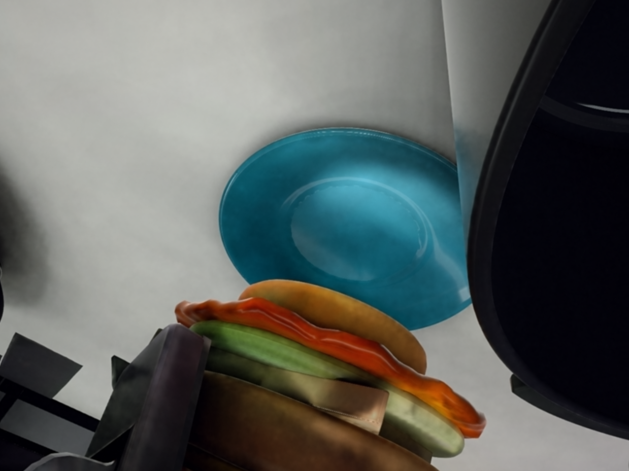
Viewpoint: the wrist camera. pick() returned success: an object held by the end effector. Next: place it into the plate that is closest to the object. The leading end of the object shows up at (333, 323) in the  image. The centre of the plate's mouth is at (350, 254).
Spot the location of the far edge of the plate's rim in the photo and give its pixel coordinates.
(335, 326)
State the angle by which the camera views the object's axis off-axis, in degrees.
72
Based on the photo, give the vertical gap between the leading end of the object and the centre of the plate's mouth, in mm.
39.4
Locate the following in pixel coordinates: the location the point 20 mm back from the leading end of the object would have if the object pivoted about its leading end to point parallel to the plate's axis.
(318, 392)
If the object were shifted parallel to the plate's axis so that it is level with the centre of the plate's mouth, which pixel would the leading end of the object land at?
(354, 227)
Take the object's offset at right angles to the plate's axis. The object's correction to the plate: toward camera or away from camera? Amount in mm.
Away from camera, 13.3 mm.
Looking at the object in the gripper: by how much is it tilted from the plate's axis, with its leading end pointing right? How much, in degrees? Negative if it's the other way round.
7
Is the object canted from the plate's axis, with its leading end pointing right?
yes
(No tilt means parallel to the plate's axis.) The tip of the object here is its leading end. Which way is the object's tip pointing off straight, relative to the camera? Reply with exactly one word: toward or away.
toward
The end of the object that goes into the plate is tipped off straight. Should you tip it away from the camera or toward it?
away
